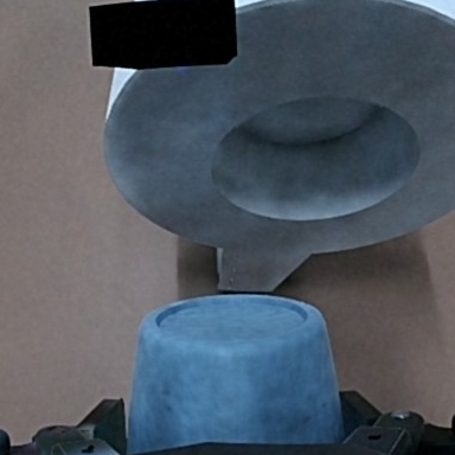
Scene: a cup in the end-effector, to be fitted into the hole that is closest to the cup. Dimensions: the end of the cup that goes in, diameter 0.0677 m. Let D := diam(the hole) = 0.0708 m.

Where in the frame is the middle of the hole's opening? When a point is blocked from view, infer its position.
(316, 169)

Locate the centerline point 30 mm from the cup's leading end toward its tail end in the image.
(234, 408)

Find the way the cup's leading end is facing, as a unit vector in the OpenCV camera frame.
[-0.04, -0.99, -0.16]

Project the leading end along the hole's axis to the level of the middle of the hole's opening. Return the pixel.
(227, 171)

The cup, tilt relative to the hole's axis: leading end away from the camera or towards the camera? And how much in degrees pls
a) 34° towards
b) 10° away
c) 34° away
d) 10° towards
a

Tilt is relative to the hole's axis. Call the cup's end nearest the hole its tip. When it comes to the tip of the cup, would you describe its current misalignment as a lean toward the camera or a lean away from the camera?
Toward

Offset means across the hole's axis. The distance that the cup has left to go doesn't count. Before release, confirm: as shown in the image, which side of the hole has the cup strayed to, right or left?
Left

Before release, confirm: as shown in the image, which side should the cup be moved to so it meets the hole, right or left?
Right

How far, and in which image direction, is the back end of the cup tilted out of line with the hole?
3° to the left

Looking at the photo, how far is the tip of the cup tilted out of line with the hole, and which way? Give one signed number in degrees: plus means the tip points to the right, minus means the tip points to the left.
3°
